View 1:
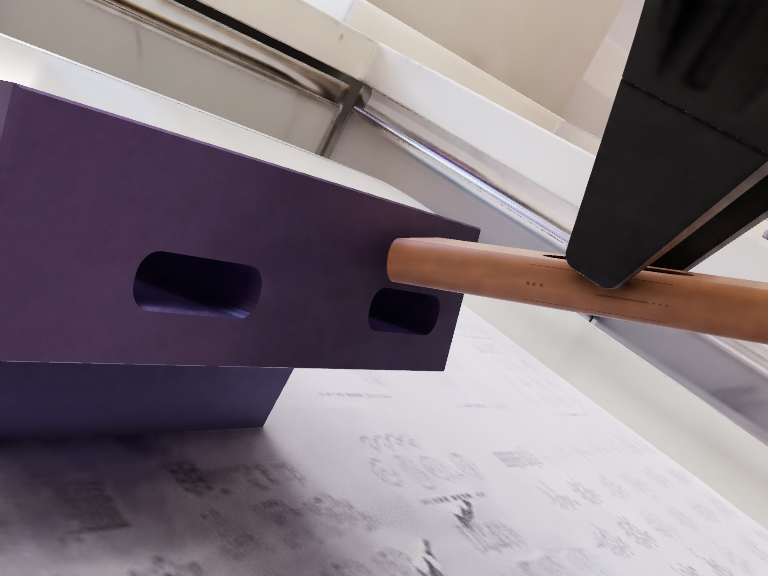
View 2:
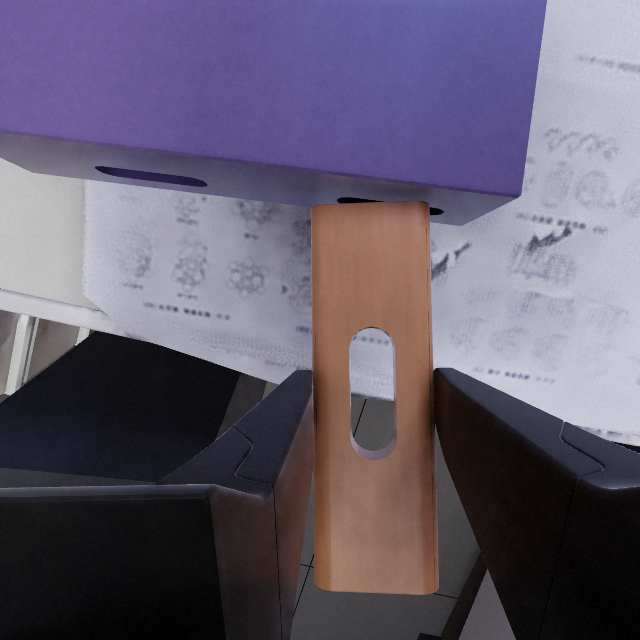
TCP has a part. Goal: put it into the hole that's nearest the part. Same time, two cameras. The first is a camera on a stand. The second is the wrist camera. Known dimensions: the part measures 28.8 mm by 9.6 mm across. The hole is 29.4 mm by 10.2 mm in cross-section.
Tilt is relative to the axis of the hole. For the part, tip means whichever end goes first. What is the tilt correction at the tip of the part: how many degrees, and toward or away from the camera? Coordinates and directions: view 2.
5° toward the camera
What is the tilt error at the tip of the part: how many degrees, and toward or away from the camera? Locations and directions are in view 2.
5° away from the camera
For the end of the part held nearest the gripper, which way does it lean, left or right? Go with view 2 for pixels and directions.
right
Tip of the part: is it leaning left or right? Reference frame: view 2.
Left.
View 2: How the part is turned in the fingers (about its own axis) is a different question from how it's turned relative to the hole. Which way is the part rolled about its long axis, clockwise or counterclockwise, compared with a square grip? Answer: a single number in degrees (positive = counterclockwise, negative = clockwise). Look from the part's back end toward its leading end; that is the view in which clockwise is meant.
+6
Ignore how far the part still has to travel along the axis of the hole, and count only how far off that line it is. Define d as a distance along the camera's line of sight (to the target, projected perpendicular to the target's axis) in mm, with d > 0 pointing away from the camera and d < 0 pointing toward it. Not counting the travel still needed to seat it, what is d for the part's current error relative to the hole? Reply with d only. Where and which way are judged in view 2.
-14
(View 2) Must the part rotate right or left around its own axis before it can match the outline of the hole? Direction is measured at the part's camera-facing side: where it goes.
right
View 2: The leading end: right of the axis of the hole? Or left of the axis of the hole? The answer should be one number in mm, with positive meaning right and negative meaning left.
-5
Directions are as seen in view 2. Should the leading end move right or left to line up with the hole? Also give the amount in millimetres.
right, 5 mm
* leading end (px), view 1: (417, 258)
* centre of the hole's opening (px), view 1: (406, 312)
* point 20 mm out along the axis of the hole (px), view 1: (477, 335)
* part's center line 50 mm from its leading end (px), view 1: (640, 292)
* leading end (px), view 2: (369, 208)
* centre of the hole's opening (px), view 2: (390, 206)
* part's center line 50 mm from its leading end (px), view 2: (372, 414)
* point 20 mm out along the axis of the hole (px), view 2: (381, 279)
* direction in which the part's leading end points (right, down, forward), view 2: [-0.01, -1.00, 0.06]
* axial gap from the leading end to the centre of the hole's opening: 4 mm
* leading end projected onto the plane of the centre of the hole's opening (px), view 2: (371, 192)
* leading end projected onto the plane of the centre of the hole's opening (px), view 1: (403, 255)
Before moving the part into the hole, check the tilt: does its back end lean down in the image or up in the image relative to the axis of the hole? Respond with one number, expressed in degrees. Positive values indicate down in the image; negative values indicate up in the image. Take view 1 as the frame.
-6
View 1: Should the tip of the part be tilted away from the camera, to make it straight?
Yes
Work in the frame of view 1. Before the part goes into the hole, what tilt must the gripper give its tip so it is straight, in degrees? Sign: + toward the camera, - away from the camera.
-7°
